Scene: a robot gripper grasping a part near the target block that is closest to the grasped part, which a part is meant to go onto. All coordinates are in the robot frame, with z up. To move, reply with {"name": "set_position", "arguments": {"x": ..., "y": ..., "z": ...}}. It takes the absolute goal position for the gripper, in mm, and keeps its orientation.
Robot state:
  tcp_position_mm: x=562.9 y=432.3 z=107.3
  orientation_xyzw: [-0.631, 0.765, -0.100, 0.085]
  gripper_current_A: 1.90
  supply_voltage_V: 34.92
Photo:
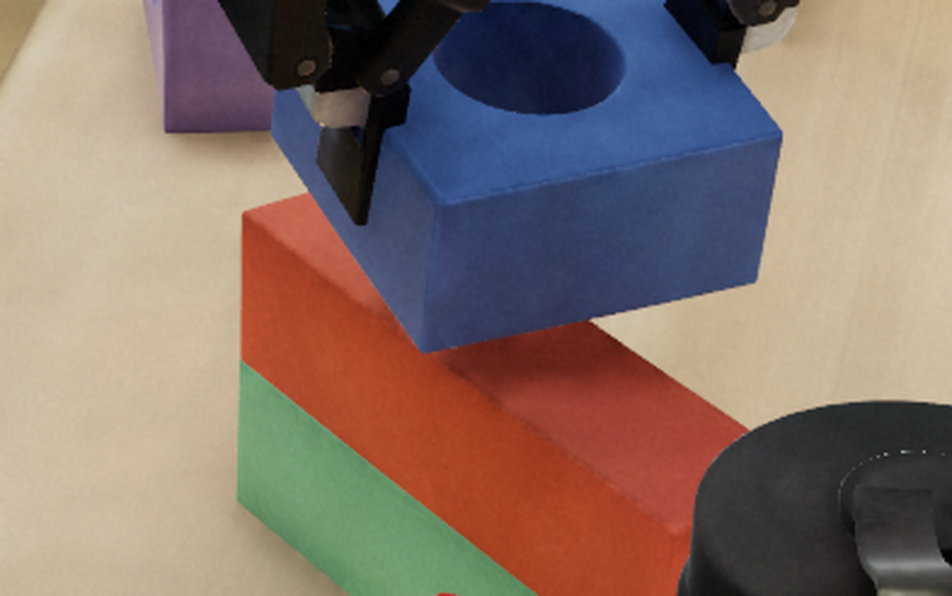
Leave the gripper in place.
{"name": "set_position", "arguments": {"x": 562.9, "y": 432.3, "z": 107.3}}
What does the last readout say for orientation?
[-0.631, 0.765, -0.100, 0.085]
